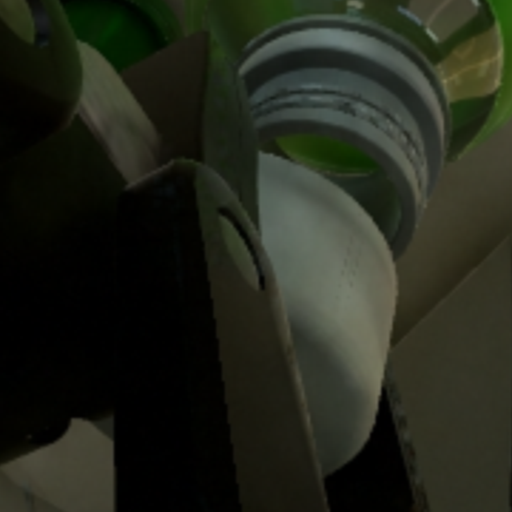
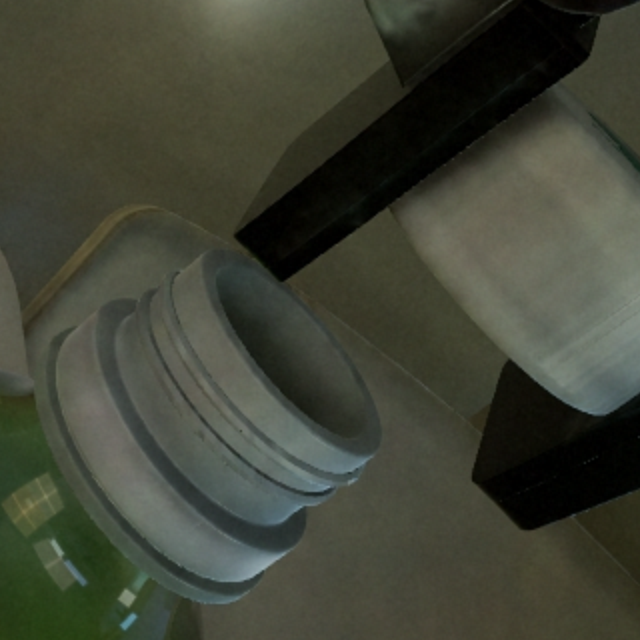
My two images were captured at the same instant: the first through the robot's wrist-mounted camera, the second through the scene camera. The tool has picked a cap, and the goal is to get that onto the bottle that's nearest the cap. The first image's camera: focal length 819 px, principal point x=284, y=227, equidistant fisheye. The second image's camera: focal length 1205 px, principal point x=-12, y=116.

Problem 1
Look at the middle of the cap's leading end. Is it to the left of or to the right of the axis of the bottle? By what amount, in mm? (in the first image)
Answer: 5 mm left

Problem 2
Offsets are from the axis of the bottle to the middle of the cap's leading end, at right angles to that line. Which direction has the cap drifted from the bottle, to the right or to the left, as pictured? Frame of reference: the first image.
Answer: It has drifted to the left.

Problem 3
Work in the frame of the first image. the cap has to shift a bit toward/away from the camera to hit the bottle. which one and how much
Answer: away, 5 mm

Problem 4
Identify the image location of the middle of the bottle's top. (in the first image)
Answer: x=313, y=209

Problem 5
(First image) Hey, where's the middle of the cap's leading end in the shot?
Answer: x=249, y=267

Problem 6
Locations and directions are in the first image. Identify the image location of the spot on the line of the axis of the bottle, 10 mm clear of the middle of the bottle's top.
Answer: x=297, y=264

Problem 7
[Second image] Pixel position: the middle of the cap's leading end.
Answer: x=484, y=286

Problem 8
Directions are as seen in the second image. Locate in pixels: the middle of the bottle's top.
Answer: x=293, y=345

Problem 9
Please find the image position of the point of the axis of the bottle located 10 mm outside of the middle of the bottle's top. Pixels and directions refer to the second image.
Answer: x=369, y=285

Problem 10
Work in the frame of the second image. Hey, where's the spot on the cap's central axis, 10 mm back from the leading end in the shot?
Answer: x=572, y=219

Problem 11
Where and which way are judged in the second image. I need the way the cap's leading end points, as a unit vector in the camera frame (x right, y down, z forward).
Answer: [-0.64, 0.66, 0.38]

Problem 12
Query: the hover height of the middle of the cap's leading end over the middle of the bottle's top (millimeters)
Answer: 18

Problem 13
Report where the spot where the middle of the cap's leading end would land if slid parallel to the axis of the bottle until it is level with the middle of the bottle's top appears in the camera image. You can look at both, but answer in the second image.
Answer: x=342, y=393

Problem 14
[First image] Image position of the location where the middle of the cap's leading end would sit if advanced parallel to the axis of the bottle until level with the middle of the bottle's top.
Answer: x=284, y=166
